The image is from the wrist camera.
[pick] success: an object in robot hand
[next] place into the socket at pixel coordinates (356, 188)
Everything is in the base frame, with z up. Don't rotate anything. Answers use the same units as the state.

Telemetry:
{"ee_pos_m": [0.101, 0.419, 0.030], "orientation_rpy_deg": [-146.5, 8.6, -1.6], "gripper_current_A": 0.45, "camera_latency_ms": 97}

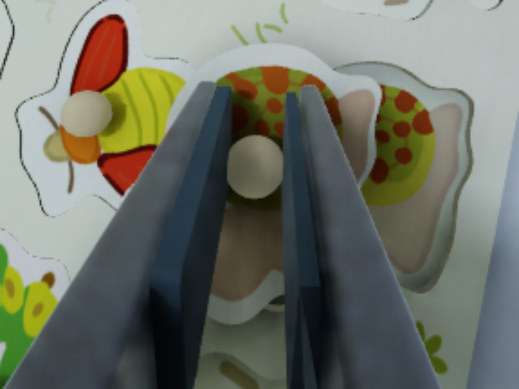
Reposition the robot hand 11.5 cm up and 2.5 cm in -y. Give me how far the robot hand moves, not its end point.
[0.000, -0.025, 0.115]
